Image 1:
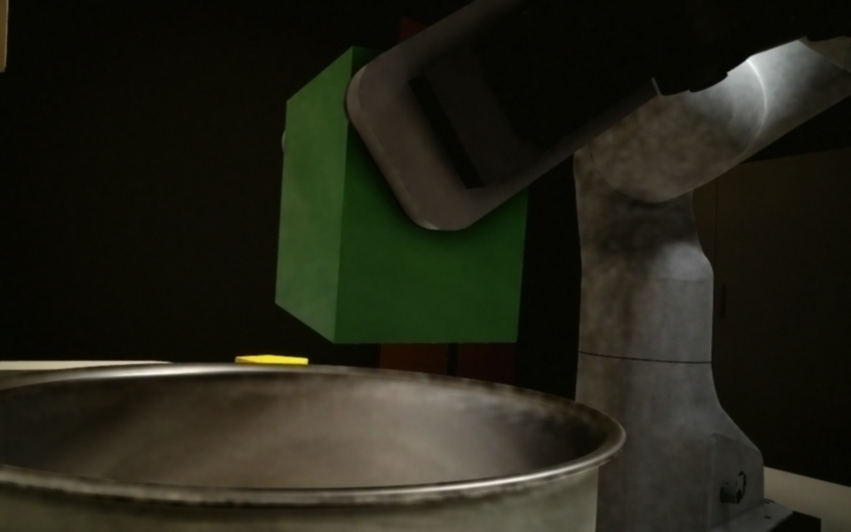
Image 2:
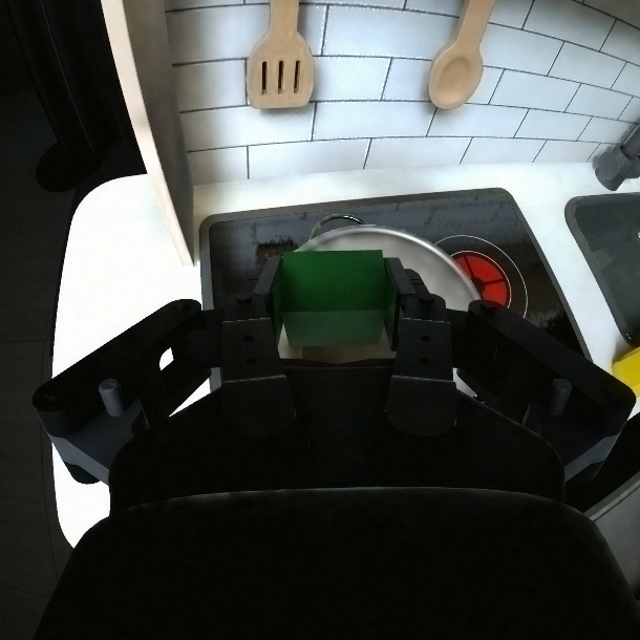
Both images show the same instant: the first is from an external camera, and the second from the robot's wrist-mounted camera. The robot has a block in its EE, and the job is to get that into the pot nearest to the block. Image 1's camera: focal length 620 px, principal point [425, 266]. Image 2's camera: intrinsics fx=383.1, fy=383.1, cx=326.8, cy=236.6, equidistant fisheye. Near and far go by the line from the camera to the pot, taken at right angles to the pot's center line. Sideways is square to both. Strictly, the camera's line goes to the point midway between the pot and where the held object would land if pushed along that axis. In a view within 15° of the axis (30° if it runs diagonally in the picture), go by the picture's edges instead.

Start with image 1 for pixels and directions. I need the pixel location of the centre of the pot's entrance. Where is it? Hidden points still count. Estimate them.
[298, 396]

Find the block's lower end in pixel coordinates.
[380, 320]

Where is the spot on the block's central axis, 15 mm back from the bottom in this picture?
[387, 225]

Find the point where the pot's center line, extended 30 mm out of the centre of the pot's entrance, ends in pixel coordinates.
[308, 243]

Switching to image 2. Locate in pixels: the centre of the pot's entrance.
[383, 321]

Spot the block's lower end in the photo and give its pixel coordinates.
[332, 319]

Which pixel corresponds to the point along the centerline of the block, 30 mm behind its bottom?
[333, 287]

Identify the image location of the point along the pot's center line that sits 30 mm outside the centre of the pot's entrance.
[399, 296]

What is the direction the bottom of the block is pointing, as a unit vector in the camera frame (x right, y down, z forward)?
[0.00, 0.60, 0.80]

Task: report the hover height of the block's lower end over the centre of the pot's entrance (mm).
16.4 mm

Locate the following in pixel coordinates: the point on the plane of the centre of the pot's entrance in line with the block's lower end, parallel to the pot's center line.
[328, 331]

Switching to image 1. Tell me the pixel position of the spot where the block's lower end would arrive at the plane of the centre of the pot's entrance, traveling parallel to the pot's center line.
[374, 425]

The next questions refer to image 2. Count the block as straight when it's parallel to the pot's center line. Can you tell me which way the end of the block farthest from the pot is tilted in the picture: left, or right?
Left

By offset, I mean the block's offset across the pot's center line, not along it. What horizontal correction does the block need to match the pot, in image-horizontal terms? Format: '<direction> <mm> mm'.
right 22.5 mm

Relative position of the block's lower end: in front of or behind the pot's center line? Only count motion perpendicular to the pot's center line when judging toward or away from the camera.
in front

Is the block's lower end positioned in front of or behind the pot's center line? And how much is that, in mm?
in front, 18.1 mm

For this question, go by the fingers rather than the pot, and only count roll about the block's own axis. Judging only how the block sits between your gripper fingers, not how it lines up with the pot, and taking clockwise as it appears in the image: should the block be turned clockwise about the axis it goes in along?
Yes

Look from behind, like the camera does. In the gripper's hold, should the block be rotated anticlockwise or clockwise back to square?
It should be rotated clockwise by 2 degrees.

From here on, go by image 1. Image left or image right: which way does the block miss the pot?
Image right

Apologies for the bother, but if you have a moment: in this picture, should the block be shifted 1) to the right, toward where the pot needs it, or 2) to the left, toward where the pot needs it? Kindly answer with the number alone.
2
